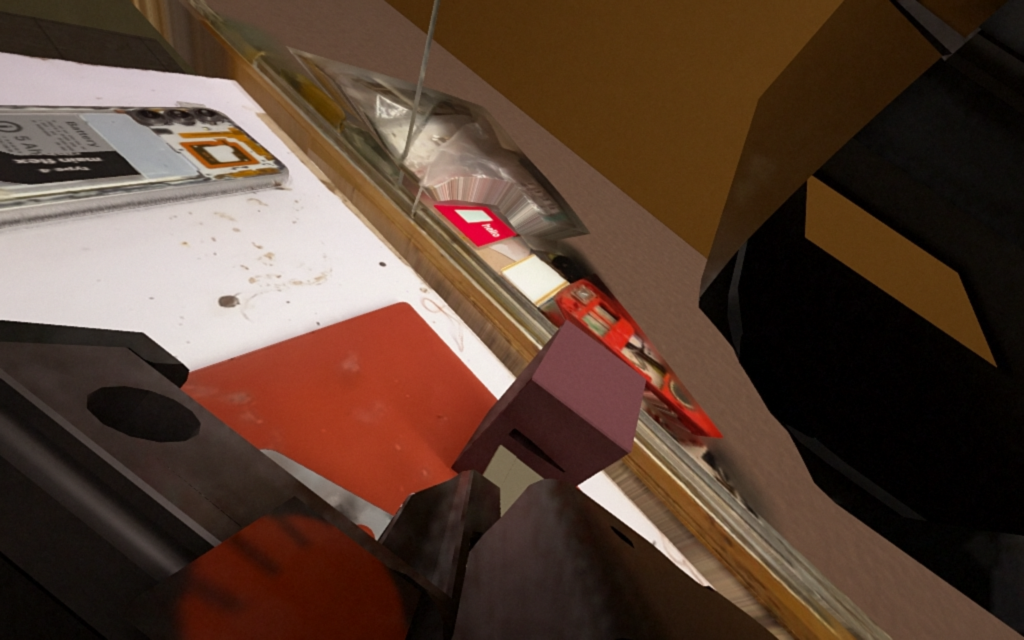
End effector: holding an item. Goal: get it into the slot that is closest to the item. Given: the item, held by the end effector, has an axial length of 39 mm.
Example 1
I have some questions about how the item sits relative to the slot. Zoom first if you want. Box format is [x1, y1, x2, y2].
[460, 350, 630, 520]
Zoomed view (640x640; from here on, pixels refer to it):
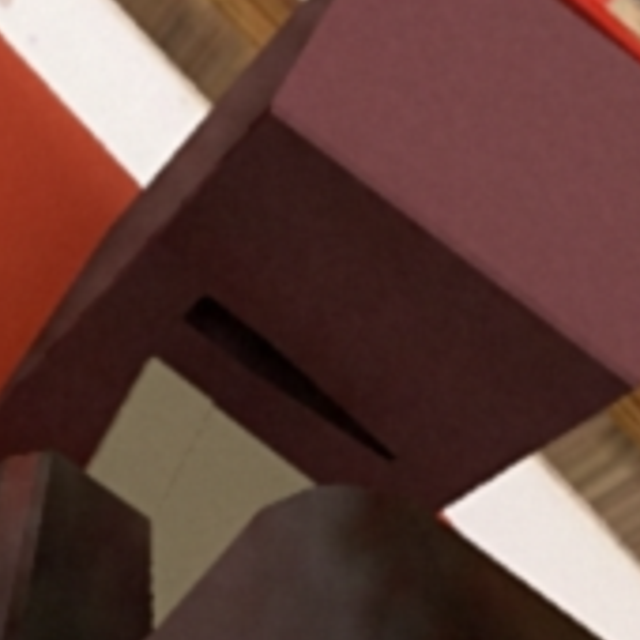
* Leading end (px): [242, 429]
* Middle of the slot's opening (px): [292, 382]
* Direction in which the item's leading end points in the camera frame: [0.40, -0.48, 0.79]
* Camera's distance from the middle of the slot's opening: 14.0 cm
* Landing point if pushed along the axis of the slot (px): [291, 328]
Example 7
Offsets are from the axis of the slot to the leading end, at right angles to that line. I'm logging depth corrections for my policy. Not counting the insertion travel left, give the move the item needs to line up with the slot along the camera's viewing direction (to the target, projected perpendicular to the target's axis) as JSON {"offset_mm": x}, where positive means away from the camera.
{"offset_mm": 7}
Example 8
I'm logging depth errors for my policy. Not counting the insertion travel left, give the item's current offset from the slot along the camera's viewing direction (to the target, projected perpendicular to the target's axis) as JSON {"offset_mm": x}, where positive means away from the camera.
{"offset_mm": -7}
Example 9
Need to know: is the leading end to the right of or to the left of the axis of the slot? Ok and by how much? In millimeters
2 mm left
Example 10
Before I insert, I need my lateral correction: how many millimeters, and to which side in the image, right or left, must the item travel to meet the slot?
2 mm, right
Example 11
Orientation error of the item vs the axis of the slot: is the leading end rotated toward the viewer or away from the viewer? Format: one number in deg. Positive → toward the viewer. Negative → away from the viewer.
-1
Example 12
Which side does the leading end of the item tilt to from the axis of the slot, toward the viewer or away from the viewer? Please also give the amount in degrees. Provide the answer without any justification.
1° away
